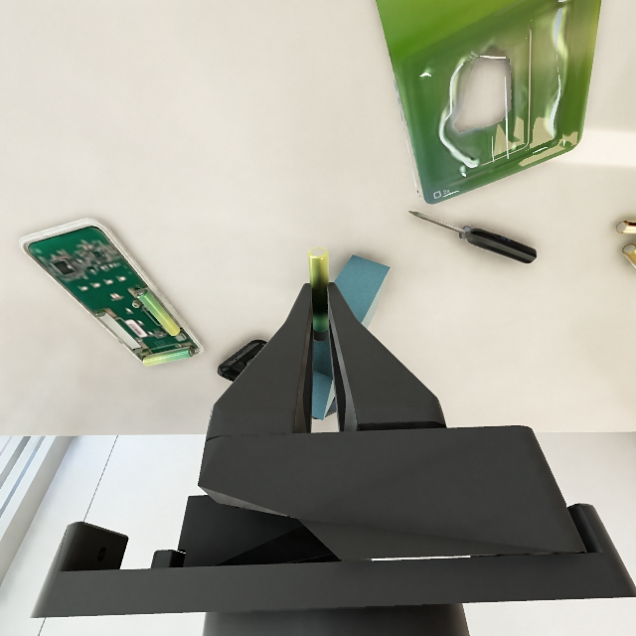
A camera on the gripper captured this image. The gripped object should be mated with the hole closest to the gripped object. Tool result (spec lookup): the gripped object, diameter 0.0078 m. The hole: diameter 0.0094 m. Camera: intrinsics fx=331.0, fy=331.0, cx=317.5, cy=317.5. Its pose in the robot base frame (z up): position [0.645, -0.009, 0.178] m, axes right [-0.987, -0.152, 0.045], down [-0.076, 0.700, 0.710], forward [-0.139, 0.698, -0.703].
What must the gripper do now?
Swing the gripped object's rear end 8° right, pivoting on its leading end. Shift the gripped object 2 mm farther from the camera. Then slide it straight in.
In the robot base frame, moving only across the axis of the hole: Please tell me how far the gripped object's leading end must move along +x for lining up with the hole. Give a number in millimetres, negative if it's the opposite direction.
0
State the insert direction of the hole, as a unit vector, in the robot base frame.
[-0.05, 1.00, 0.00]
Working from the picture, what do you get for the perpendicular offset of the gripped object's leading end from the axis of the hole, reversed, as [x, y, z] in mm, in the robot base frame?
[-0.2, 0.0, -2.2]
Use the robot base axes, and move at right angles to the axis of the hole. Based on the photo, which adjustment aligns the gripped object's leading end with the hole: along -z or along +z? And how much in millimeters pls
2 mm -z
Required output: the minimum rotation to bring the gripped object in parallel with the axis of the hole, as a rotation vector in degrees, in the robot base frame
[-1, 0, -8]
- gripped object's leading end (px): [320, 327]
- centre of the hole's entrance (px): [319, 333]
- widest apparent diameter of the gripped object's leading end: 17 px
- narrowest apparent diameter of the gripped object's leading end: 12 px
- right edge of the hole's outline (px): [329, 335]
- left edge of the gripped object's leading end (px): [312, 327]
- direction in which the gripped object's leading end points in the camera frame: [0.03, 0.72, 0.70]
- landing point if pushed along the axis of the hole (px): [319, 337]
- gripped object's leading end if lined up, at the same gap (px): [321, 324]
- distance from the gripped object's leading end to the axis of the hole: 2 mm
